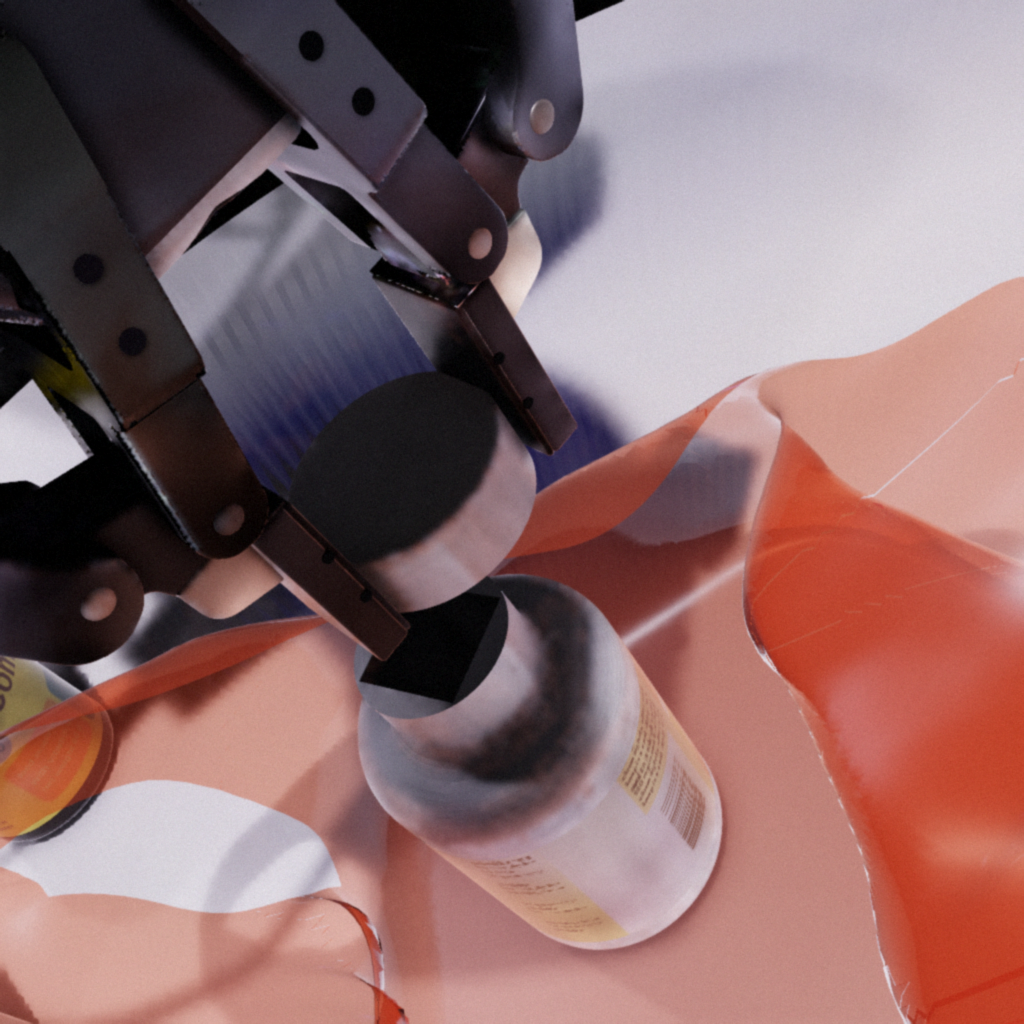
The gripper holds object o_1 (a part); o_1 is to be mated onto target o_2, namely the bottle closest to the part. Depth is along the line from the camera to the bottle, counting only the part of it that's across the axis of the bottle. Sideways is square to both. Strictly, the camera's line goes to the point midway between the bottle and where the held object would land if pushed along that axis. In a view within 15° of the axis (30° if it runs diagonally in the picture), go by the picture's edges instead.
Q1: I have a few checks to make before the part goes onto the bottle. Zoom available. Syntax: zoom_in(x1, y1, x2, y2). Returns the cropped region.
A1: zoom_in(180, 440, 680, 940)
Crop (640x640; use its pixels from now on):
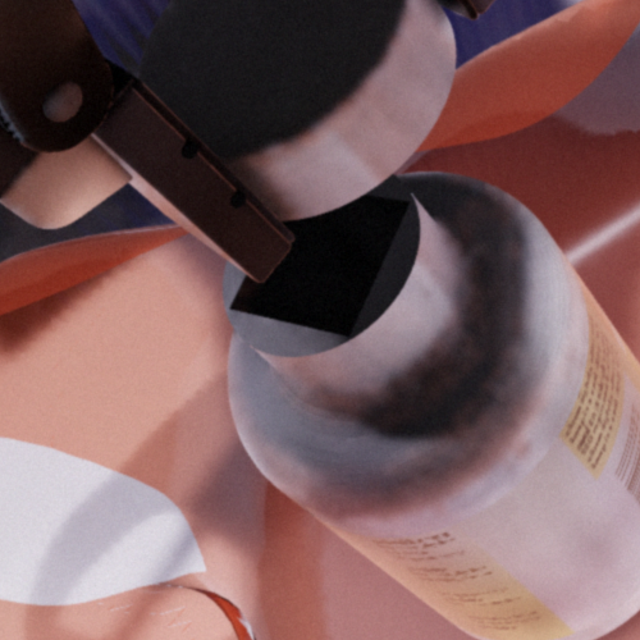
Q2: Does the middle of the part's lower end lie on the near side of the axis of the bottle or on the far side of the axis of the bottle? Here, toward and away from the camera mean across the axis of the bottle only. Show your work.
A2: Lower end at (321,93), bottle at (319,255)
Gap along the axis ≈ 18.0 mm
Pushed straight on, it lands at (380,166)
Its miss has a component of 27.1 px to the far side
Scale that way ≈ 5.2 px/mm
Offset = 27.1 / 5.2 = 5.2 mm
Answer: Far side
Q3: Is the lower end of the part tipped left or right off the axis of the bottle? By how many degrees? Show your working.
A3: Lower end at (321,93)
10 mm back along its center line: (284,48)
If it were straight, that would be at (285,48)
The difference has a component of 1.2 px left
At about 7.81 px/mm, that's 1.2 / 7.81 = 0.2 mm
Its upper end leans asin(0.2 / 10) = 1° that way, so its lower end points right
Answer: Right, 1 deg
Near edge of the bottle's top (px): (374,323)
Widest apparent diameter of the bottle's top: 224 px
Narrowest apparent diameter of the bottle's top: 163 px
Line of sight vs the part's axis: 48 deg
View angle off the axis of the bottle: 43 deg
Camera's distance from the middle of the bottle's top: 19.6 cm
